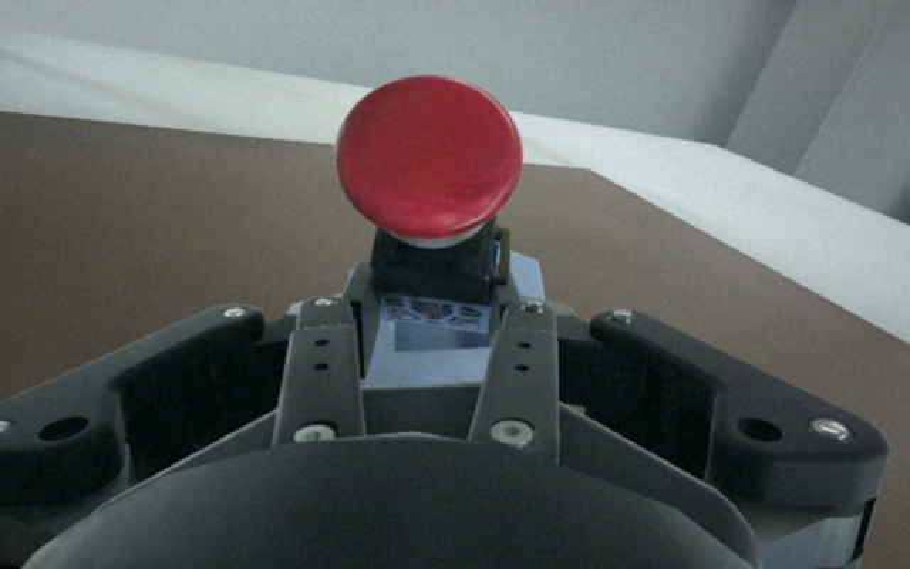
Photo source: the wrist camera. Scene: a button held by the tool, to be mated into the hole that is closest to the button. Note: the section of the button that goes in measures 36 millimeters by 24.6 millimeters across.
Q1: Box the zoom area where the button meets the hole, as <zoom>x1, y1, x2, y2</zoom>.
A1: <zoom>200, 30, 620, 450</zoom>
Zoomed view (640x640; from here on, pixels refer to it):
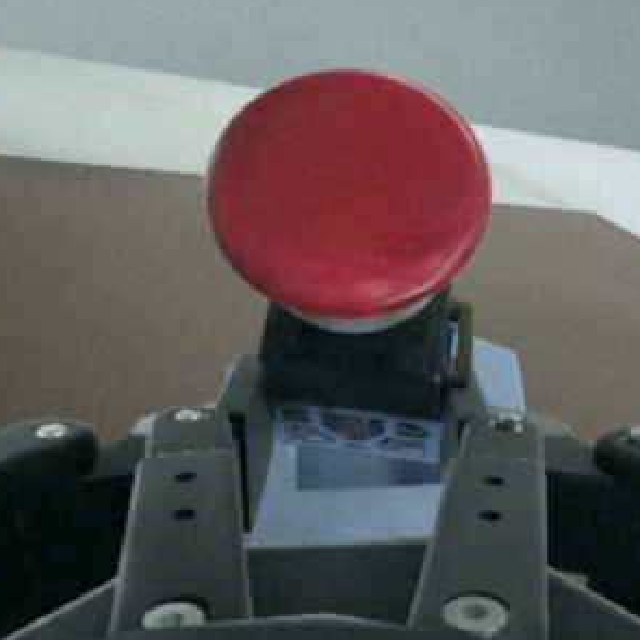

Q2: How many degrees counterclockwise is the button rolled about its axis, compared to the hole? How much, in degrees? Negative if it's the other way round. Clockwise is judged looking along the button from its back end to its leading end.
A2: -11

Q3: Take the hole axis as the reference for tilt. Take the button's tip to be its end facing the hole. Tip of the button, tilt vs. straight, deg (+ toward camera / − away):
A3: -10°

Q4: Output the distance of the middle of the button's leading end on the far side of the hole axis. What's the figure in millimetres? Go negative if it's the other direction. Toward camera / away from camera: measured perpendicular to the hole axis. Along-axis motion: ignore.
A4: -3.3

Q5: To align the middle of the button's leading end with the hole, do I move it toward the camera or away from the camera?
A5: Away

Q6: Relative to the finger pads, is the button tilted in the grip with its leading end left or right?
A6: Right

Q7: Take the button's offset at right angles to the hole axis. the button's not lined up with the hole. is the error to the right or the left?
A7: to the left

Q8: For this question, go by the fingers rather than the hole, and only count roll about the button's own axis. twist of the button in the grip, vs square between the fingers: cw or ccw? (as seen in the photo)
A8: cw

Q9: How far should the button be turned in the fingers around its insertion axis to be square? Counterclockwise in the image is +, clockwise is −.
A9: 10°
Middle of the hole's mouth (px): (373, 430)
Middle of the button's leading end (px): (364, 406)
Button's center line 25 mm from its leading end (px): (358, 354)
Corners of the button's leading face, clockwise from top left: (295, 351), (450, 370), (438, 465), (275, 444)
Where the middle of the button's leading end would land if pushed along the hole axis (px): (368, 442)
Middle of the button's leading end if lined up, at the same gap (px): (370, 393)
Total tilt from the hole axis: 10 degrees
